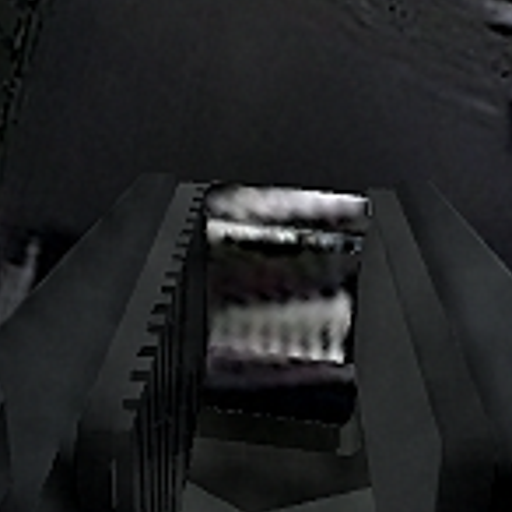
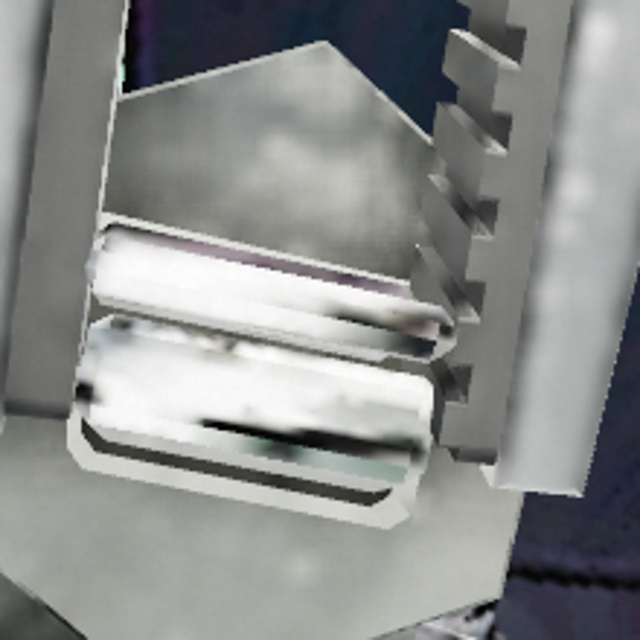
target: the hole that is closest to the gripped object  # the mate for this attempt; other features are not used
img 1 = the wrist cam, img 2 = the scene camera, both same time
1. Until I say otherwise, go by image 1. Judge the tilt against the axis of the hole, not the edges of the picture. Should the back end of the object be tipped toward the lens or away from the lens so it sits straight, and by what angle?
Away from the lens, 6°
